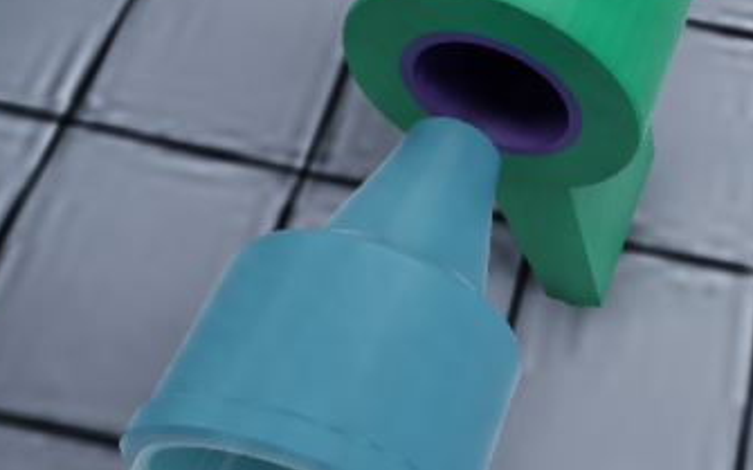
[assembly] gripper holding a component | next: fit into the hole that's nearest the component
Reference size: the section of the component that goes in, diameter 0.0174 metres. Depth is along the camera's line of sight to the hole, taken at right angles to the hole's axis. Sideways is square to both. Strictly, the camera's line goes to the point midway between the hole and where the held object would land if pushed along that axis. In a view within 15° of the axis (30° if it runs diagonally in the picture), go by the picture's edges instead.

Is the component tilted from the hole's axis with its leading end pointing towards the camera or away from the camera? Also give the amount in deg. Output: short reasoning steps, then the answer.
If it were straight, the component would be seen about 60° from end-on
It's seen about 57° from end-on
Its rear end leans 60 - 57 = 3° towards the camera, so its leading end points away from the camera
So: 3° away
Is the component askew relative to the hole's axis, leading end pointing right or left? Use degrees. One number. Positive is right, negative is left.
-1
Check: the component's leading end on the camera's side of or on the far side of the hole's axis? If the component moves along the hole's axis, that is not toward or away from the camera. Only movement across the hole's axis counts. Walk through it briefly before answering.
Leading end at [457, 143], hole at [490, 97]
Gap along the axis ≈ 5.5 mm
Pushed straight in, it lands at [474, 108]
Its miss has a component of 16.6 px away from the camera
Scale that way ≈ 4.31 px/mm
Offset = 16.6 / 4.31 = 3.9 mm
So: far side
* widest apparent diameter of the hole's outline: 167 px
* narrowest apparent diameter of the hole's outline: 88 px
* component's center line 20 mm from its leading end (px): [396, 279]
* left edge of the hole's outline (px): [413, 61]
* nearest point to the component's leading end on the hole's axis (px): [474, 133]
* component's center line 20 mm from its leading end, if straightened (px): [393, 282]
